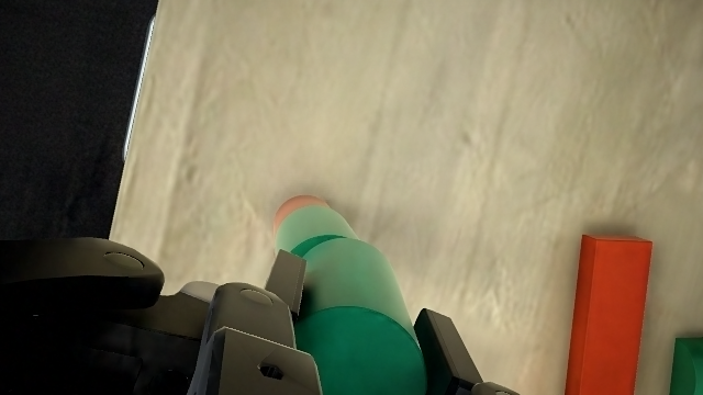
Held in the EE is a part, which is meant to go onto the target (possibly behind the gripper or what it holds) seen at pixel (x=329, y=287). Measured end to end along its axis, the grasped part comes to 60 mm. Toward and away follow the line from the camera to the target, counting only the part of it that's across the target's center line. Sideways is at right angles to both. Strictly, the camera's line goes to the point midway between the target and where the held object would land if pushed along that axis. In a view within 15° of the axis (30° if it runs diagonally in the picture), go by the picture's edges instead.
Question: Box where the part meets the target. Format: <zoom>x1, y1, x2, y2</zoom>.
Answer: <zoom>230, 135, 490, 395</zoom>
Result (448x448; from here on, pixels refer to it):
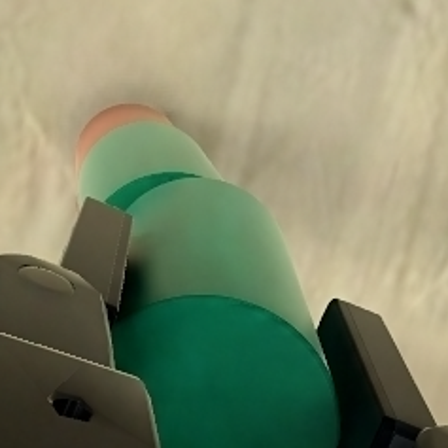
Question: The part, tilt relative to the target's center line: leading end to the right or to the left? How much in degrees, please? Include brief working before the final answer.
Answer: Leading end at [197, 266]
50 mm back along its center line: [200, 393]
If it were straight, that would be at [249, 389]
The difference has a component of 47.1 px to the left
At about 8.84 px/mm, that's 47.1 / 8.84 = 5.3 mm
Its tail end leans asin(5.3 / 50) = 6° that way, so its leading end points to the right
So: 6° right
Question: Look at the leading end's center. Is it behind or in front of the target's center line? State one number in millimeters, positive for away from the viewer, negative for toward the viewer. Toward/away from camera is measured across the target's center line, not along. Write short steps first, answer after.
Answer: Leading end at [197, 266], target at [171, 262]
Gap along the axis ≈ 1.8 mm
Pushed straight on, it lands at [195, 263]
Its miss has a component of 10.0 px away from the viewer
Scale that way ≈ 5.94 px/mm
Offset = 10.0 / 5.94 = 1.7 mm
So: 1.7
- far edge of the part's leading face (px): [228, 348]
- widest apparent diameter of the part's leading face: 183 px
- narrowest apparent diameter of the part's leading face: 176 px
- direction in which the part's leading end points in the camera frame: [-0.02, -0.14, 0.99]
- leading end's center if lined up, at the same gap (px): [172, 265]
